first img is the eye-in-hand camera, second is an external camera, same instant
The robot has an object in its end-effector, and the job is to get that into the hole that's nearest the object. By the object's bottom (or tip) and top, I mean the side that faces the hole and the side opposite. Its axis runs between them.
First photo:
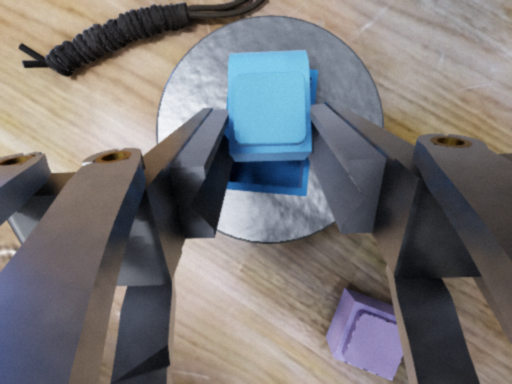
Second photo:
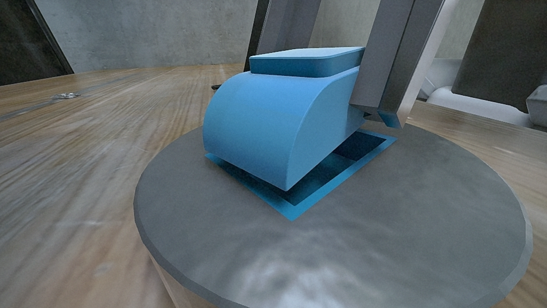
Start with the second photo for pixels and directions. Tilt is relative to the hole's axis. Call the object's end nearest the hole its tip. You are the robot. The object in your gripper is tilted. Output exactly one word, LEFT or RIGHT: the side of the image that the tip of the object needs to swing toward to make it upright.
LEFT

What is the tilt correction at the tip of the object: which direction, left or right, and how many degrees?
Left, 2°

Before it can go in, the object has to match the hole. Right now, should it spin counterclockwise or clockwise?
clockwise

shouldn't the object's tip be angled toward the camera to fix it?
yes

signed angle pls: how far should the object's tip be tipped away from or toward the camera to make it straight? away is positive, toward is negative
-3°

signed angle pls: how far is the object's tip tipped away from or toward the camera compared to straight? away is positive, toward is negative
+3°

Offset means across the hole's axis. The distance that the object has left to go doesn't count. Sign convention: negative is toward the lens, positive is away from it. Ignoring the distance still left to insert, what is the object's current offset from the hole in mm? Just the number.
-6

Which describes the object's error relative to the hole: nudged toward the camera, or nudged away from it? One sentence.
It's nudged toward the camera.

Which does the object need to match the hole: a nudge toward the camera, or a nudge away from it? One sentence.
It needs a nudge away from the camera.

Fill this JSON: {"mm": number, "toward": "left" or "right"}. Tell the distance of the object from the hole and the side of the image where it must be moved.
{"mm": 5, "toward": "right"}

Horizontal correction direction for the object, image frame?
right

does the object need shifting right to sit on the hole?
yes
